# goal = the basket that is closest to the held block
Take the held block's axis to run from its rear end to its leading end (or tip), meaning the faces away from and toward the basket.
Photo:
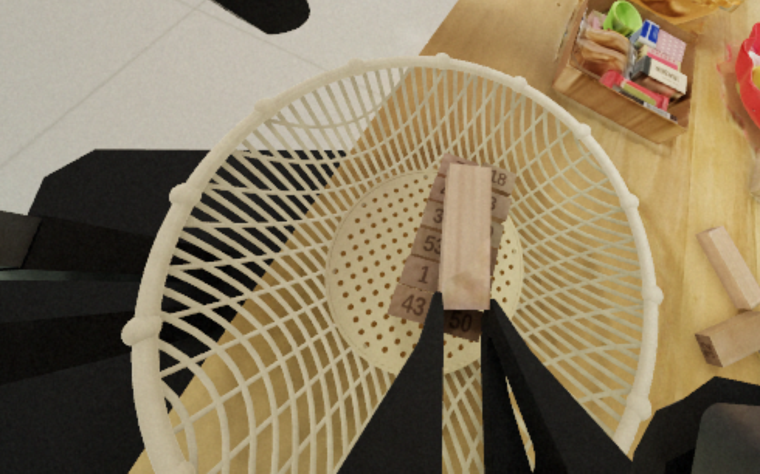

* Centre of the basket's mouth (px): (445, 249)
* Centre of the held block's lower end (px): (462, 235)
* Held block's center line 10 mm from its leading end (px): (466, 232)
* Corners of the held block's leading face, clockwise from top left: (445, 171), (484, 175), (482, 307), (436, 306)
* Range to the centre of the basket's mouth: 15.5 cm
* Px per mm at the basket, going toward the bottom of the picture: 2.1
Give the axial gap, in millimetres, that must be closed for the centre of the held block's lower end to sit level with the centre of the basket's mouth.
Hard to tell from nearly end-on: roughly 0 to 7 mm. A look from the side would settle it.
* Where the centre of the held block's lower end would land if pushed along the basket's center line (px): (461, 236)
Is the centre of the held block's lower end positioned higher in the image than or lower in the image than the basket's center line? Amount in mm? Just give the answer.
Higher, 7.1 mm
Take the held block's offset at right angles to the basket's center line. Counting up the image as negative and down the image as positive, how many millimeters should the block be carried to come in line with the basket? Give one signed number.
+7.1 mm
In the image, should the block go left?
Yes
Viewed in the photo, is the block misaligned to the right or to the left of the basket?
Right
